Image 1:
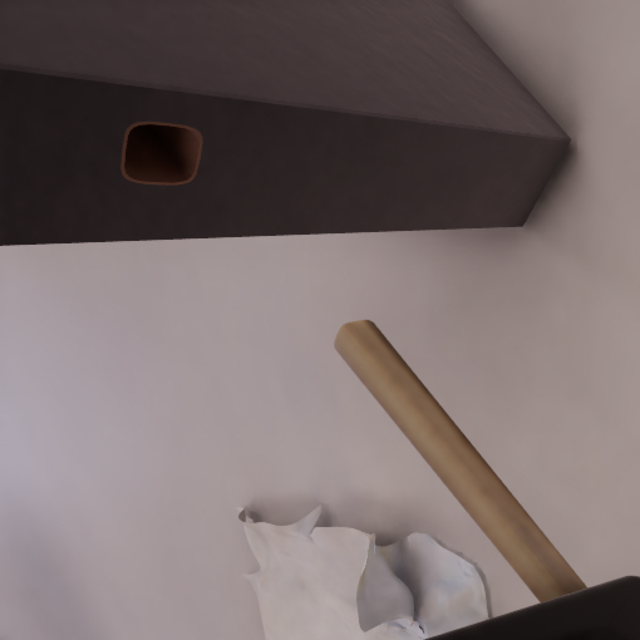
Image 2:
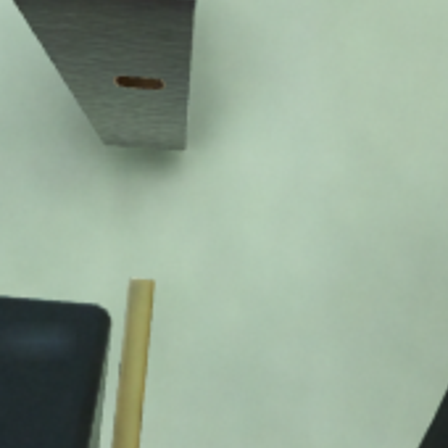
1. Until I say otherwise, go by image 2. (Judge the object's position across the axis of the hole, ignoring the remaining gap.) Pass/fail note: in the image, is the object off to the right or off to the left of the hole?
Off to the right
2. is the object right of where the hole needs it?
yes
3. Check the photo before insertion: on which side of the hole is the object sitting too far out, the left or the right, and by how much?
The right, 3 mm
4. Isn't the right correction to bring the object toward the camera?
Yes
